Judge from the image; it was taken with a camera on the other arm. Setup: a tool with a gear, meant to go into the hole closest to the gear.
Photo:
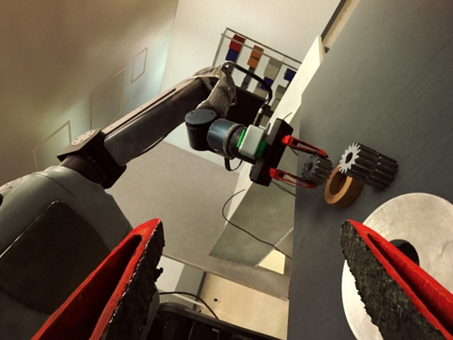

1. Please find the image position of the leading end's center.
(323, 172)

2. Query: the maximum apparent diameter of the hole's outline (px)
30

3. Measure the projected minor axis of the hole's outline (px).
13

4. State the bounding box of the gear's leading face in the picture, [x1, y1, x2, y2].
[314, 160, 333, 185]

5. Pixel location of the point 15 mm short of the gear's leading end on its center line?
(315, 169)

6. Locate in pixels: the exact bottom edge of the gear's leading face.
(317, 185)

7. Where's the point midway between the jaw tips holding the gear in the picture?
(322, 172)

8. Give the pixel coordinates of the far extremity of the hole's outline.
(332, 179)

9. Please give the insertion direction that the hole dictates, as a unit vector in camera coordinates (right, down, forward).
[0.92, 0.40, 0.07]

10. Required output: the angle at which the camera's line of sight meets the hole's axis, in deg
65

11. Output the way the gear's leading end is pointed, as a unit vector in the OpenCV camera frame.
[0.91, 0.37, 0.21]

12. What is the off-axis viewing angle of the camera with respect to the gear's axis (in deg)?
59

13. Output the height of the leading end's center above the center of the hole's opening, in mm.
24.4

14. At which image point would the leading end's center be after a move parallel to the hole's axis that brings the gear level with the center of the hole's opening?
(338, 179)

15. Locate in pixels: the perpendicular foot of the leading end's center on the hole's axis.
(323, 175)

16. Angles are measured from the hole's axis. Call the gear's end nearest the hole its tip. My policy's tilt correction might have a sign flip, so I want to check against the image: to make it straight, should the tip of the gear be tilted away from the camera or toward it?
The tip should be tilted toward the camera.

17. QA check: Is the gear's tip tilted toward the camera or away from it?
The tip is tilted 9° away from the camera.

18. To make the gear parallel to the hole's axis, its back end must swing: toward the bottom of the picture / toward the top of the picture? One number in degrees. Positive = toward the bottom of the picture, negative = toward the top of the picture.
0

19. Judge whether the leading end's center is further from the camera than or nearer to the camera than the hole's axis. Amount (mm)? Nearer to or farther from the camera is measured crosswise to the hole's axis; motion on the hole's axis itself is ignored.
Can't tell exactly from this view: probably between 5.0 mm nearer and 10.0 mm further. A closer look or another angle would help.
